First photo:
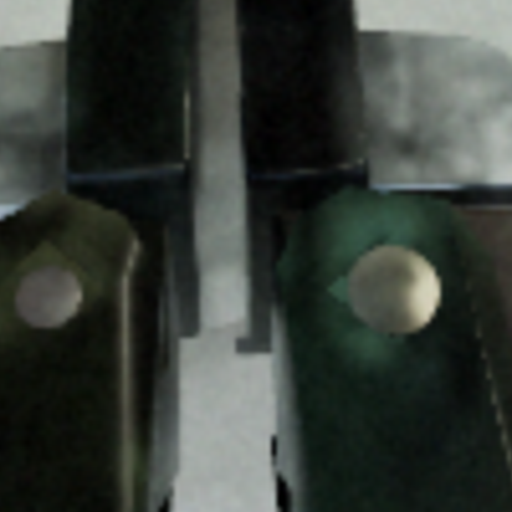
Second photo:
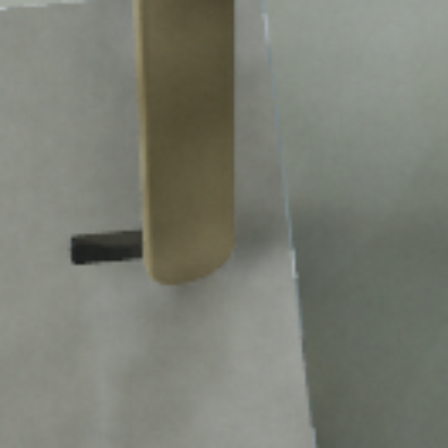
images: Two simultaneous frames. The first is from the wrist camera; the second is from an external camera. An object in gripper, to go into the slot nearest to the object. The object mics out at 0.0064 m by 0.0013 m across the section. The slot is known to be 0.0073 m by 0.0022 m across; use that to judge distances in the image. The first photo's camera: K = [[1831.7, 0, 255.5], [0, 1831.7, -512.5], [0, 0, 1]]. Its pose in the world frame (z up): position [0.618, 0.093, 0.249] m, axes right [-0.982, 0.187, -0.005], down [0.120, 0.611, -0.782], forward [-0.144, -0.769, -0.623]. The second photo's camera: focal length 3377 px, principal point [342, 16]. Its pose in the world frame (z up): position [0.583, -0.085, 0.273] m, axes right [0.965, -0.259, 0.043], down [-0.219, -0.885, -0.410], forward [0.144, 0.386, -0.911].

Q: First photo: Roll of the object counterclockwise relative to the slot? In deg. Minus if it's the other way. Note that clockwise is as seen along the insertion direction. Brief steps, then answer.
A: Across its bottom, its midline runs from [203, 325] to [250, 310]
Matched to the slot, that would run from [202, 319] to [251, 317]
So it's rolled about 14° counterclockwise
Final answer: 14

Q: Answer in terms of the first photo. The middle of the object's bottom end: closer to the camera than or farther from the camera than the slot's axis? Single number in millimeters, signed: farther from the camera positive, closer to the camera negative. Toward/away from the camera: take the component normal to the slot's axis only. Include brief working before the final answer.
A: The first photo: bottom at [227, 318], slot at [268, 344]
The second photo: bottom at [189, 275], slot at [122, 245]
Let g be the gap along the axis, d the offset away from the first photo's camera, and s the offset to the right in the first photo
s ≈ -4.6 mm
In the first photo it looks 2.6 mm out along the axis: 0.44 g + 0.9 d + 0.02 s = 2.6
In the second photo it looks -2.3 mm out along the axis: 0.35 g - 0.94 d - 0.02 s = -2.3
Solving: g = 0.5 mm, d = 2.7 mm
Final answer: 2.7

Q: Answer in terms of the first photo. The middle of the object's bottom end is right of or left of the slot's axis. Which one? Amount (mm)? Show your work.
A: Bottom at [227, 318], slot at [268, 344]
Gap along the axis ≈ 0.6 mm
Pushed straight in, it lands at [227, 321]
Its miss has a component of 41.3 px left
Scale that way ≈ 9.06 px/mm
Offset = 41.3 / 9.06 = 4.6 mm
Final answer: Left, 4.6 mm

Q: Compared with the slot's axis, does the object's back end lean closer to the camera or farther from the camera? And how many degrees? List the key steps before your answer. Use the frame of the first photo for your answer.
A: If it were straight, the object would be seen about 27° from end-on
It's seen about 16° from end-on
Its back end leans 27 - 16 = 11° closer to the camera, so its bottom points farther from the camera
Final answer: Closer, 11°

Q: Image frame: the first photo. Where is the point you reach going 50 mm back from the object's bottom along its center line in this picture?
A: [218, 147]

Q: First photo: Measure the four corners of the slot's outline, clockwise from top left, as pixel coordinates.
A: [235, 336], [301, 333], [302, 353], [236, 356]

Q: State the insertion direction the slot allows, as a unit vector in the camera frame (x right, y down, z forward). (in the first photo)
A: [0.00, 0.78, 0.62]

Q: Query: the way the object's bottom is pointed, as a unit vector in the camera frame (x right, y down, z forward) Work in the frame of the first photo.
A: [0.00, 0.65, 0.76]

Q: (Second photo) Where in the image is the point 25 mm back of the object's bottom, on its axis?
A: [185, 74]

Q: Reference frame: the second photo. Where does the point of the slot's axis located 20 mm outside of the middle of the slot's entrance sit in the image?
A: [117, 138]

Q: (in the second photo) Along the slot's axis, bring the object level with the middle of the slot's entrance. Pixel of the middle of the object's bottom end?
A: [189, 278]

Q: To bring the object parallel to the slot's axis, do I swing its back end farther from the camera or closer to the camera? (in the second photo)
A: Closer

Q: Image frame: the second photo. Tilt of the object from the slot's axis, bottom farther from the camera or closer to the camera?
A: Closer

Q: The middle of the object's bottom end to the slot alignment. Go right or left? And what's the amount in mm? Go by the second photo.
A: Left, 4.7 mm
